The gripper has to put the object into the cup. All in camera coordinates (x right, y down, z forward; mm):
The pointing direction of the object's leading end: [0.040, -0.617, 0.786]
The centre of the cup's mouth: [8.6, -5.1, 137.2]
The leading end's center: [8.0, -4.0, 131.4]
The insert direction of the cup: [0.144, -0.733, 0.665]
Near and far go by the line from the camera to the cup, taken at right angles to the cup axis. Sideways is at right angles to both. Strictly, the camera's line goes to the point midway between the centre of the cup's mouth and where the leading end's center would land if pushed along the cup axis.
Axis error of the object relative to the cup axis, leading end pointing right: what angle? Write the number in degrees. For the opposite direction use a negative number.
-5
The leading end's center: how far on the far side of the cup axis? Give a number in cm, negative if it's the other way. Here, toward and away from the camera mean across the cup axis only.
-0.35
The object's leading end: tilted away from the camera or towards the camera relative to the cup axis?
Away
